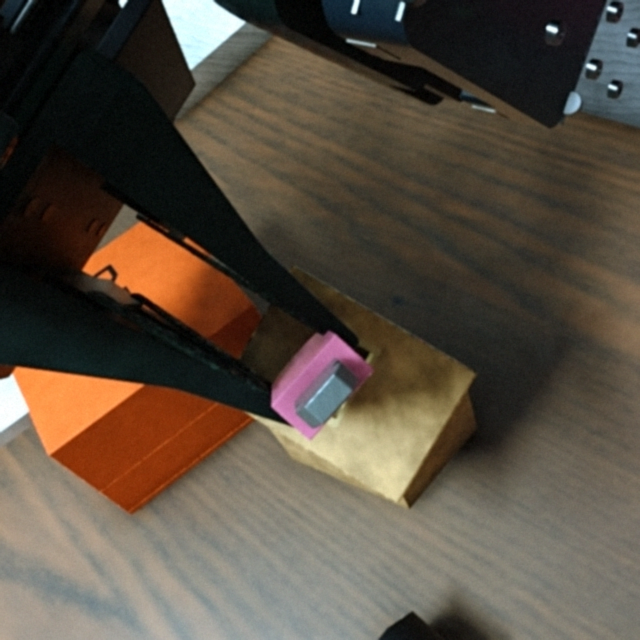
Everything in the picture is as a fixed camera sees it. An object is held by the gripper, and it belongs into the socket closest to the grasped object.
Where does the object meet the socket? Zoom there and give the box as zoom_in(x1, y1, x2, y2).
zoom_in(230, 280, 430, 480)
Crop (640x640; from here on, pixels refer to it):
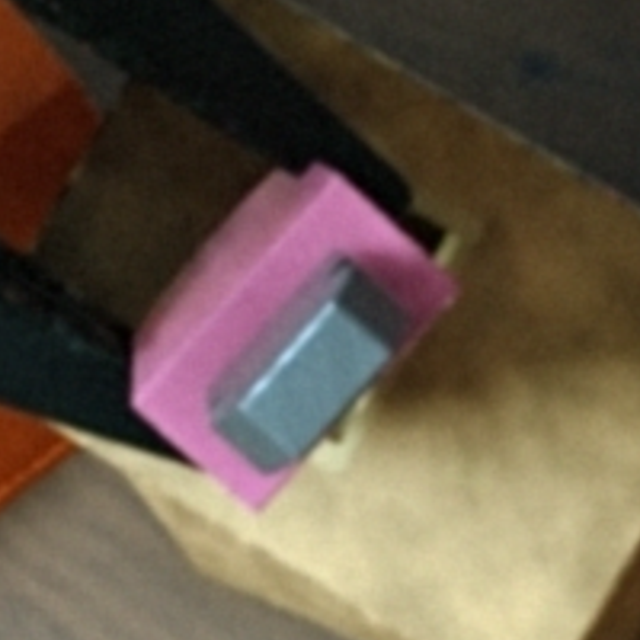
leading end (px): (262, 277)
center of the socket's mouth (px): (340, 307)
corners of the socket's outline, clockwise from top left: (341, 168), (462, 239), (338, 446), (219, 375)
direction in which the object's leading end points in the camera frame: [-0.06, -0.03, 1.00]
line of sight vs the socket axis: 6.5°
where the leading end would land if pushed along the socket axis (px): (269, 268)
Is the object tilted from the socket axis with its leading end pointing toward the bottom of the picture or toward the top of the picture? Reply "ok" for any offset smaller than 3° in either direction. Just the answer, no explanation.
ok
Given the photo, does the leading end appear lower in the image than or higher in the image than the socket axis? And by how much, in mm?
higher, 3.4 mm
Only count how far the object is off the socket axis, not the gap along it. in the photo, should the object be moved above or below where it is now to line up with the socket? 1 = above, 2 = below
2
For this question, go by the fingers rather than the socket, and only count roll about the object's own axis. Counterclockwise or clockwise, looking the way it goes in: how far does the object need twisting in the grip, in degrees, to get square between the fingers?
counterclockwise, 9.8 degrees
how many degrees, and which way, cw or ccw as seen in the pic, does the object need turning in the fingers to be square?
9.8° ccw
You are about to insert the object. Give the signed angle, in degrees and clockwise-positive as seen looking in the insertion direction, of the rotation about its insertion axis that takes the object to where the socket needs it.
-11.8°
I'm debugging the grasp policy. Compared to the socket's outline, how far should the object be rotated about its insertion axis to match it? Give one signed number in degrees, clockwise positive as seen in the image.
-11.8°
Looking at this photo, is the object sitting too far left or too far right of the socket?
It's sitting too far left.
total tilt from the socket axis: 6.8°
